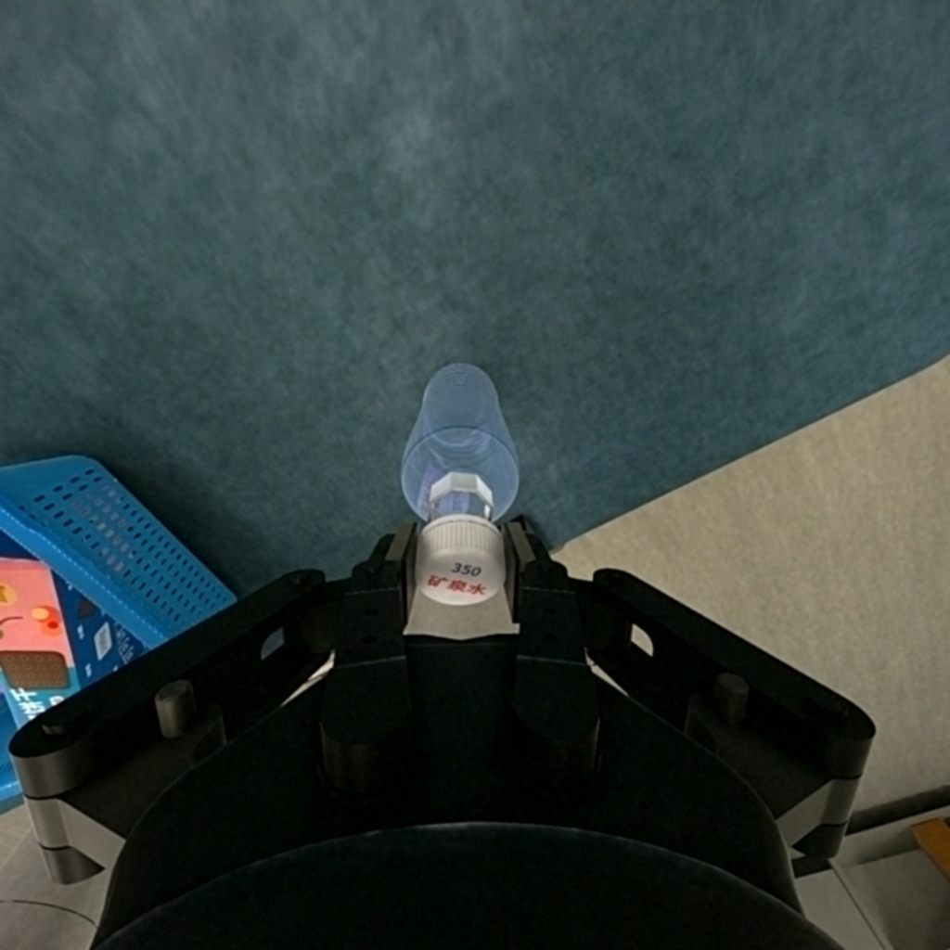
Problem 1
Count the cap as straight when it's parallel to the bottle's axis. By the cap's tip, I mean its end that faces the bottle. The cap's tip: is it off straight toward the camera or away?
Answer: Toward, by 12°.

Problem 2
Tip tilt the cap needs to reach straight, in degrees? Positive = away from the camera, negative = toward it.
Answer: +12°

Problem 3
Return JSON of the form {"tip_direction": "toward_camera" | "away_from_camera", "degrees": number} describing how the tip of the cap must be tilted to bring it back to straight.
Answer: {"tip_direction": "away_from_camera", "degrees": 12}

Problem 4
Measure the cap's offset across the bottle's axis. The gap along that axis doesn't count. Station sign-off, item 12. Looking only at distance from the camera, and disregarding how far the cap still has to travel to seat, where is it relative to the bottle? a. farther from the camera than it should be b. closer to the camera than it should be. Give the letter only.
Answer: a

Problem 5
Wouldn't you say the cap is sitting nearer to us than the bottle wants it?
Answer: No

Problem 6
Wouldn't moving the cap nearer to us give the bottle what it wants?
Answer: Yes
